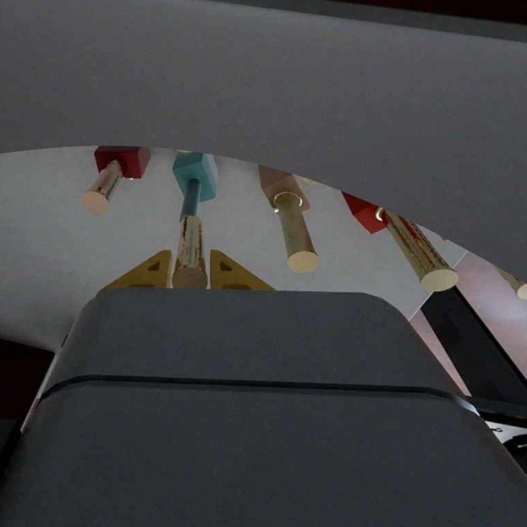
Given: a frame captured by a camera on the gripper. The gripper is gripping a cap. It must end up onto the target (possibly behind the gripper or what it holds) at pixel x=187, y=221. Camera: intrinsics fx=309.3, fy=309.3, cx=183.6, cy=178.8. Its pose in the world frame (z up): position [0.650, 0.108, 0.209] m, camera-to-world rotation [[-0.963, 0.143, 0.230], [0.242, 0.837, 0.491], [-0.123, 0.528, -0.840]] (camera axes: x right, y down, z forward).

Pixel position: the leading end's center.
(191, 226)
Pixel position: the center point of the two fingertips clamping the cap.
(190, 253)
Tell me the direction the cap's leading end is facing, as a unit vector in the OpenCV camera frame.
[0.04, -0.37, 0.93]
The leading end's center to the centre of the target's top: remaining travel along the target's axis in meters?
0.0042 m
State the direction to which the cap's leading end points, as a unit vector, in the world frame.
[0.12, 0.16, -0.98]
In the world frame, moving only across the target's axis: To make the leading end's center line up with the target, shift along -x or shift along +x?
+x
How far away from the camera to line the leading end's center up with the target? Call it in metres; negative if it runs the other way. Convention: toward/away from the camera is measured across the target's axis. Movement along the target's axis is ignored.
0.0006
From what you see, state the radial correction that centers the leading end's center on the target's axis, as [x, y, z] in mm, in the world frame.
[2.7, -0.4, 0.0]
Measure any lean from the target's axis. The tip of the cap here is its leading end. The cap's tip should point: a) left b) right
b
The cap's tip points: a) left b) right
a
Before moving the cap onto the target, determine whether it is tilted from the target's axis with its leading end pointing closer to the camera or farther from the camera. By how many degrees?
Farther, 11°
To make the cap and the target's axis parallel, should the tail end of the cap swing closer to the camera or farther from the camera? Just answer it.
Farther
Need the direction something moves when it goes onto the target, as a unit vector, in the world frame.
[0.00, 0.00, -1.00]
